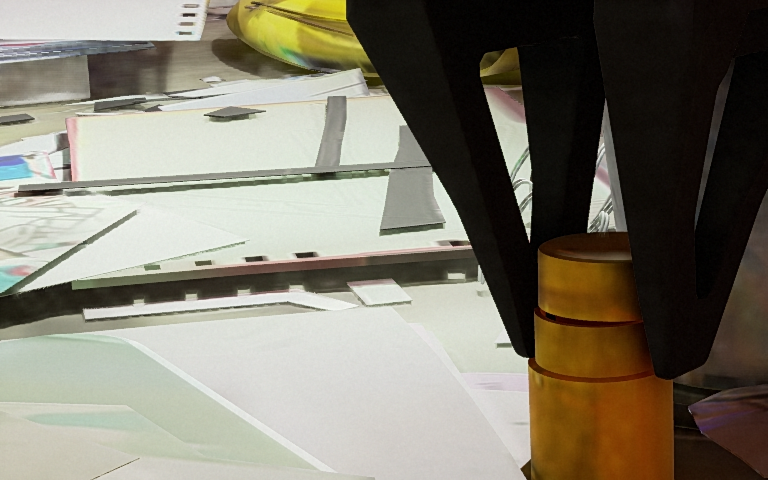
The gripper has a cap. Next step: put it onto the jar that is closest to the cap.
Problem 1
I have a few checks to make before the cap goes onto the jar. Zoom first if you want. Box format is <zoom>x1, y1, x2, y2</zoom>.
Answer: <zoom>458, 110, 768, 420</zoom>
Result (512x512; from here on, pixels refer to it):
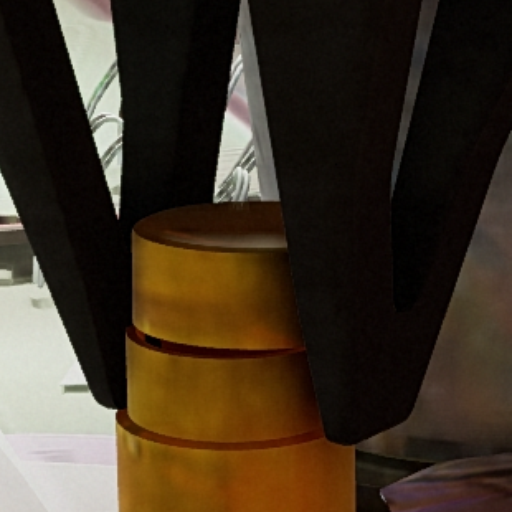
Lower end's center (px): (257, 319)
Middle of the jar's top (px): (232, 328)
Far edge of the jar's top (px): (232, 298)
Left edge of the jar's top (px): (124, 329)
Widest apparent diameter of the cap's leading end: 251 px
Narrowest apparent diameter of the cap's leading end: 58 px
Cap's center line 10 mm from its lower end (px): (257, 233)
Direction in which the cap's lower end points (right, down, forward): [0.03, 0.98, 0.20]
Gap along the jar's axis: 1 mm
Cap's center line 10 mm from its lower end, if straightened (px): (256, 234)
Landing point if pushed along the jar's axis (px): (257, 329)

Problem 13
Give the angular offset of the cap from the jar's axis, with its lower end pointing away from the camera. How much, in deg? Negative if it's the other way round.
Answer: -3.0

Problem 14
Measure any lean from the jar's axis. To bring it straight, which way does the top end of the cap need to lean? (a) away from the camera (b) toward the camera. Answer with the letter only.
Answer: b
